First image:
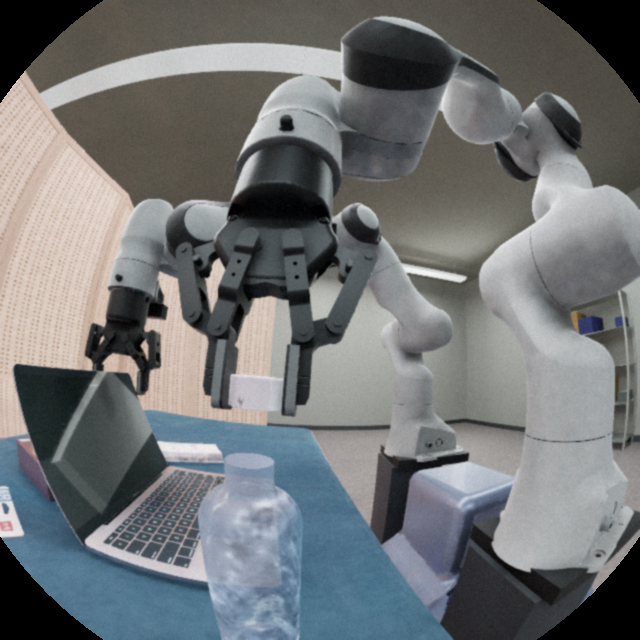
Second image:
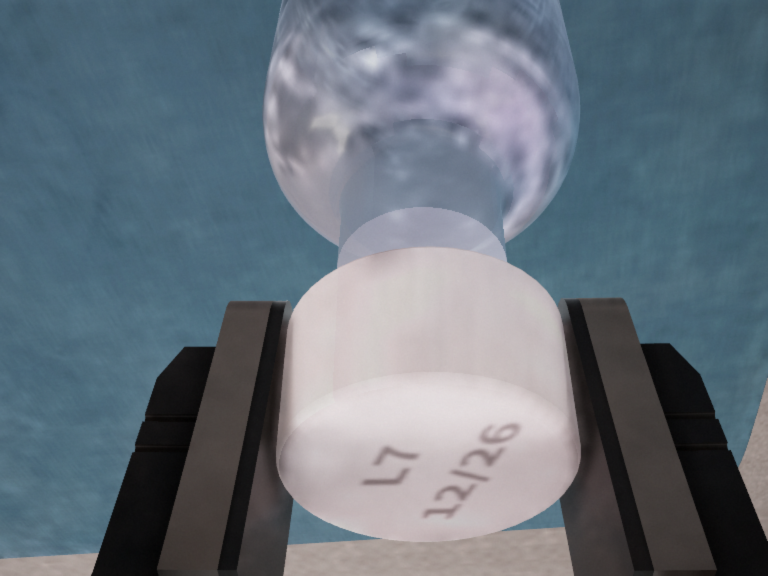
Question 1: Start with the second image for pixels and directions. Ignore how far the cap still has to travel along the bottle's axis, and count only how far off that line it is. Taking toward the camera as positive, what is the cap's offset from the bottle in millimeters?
16 mm
